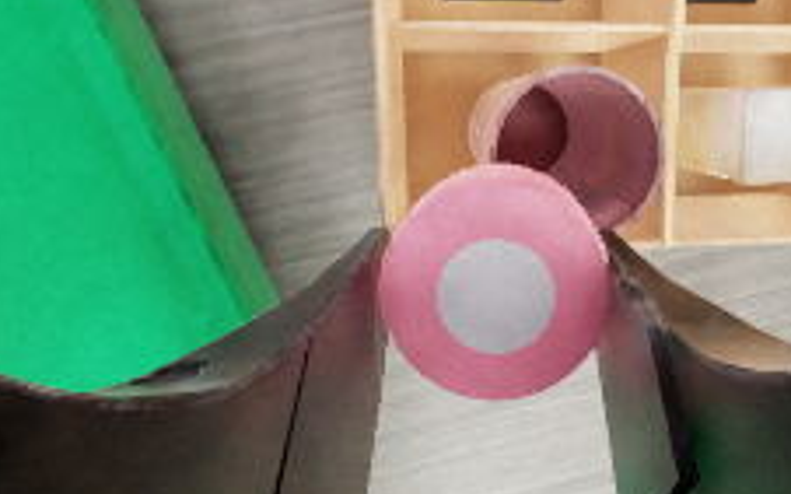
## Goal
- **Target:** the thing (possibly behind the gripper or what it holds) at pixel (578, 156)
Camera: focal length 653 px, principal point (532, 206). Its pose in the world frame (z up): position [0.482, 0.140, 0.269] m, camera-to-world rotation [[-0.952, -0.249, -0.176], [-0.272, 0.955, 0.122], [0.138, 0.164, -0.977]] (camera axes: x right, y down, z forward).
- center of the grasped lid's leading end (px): (498, 263)
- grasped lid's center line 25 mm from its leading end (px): (495, 297)
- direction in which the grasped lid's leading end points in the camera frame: [-0.03, -0.16, 0.99]

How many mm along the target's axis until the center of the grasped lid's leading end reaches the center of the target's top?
Unclear from nearly end-on: roughly 3 to 19 mm. A side view would settle it.
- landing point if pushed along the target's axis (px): (496, 256)
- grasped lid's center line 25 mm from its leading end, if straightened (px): (510, 297)
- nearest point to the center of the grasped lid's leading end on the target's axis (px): (585, 159)

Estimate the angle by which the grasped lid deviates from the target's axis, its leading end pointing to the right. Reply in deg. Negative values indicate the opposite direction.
6

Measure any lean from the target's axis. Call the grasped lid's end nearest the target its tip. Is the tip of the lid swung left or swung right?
It's swung right.

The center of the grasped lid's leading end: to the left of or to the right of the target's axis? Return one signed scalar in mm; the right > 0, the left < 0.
-19.2

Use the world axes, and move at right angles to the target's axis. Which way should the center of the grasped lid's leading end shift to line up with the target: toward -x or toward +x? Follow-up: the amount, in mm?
-x, 12.2 mm

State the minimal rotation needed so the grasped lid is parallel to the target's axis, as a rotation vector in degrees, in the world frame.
[2, -6, 0]

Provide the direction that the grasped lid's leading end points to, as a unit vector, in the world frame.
[-0.11, -0.03, -0.99]

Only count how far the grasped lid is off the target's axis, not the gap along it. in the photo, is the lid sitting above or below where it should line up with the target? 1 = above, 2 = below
2

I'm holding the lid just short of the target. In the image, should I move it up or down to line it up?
up

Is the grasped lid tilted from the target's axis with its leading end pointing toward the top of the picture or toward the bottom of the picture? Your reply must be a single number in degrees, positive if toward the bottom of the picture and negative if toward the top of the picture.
0
